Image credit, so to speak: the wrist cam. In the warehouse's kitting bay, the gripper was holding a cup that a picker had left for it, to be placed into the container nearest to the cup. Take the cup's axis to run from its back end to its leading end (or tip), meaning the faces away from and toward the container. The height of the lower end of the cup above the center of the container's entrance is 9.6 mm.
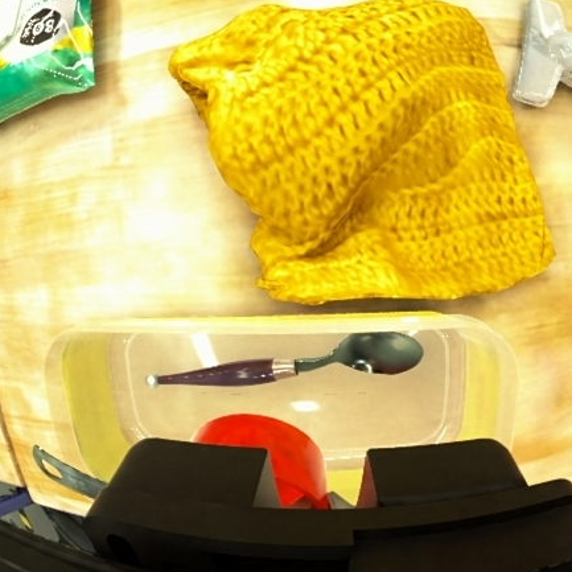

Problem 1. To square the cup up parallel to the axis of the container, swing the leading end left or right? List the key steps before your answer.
Leading end at (256, 463)
10 mm back along its center line: (253, 479)
If it were straight, that would be at (252, 475)
The difference has a component of 2.0 px right
At about 2.44 px/mm, that's 2.0 / 2.44 = 0.8 mm
Its back end leans asin(0.8 / 10) = 5° that way, so its leading end points left
So: right

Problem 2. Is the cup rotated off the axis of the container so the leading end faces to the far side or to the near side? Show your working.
Leading end at (256, 463)
10 mm back along its center line: (253, 479)
If it were straight, that would be at (252, 475)
The difference has a component of 4.1 px to the far side
At about 1.85 px/mm, that's 4.1 / 1.85 = 2.2 mm
Its back end leans asin(2.2 / 10) = 13° that way, so its leading end points to the near side
So: near side

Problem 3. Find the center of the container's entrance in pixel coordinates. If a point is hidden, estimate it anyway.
(261, 448)

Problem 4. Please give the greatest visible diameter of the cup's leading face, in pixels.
137

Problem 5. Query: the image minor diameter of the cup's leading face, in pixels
90

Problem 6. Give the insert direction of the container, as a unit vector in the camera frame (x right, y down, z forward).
[0.07, -0.01, 1.00]

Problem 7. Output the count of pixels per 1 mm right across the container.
2.2

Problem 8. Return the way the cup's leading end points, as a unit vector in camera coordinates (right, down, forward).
[0.05, -0.25, 0.97]

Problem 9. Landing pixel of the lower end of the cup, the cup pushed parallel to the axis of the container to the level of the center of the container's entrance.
(260, 452)
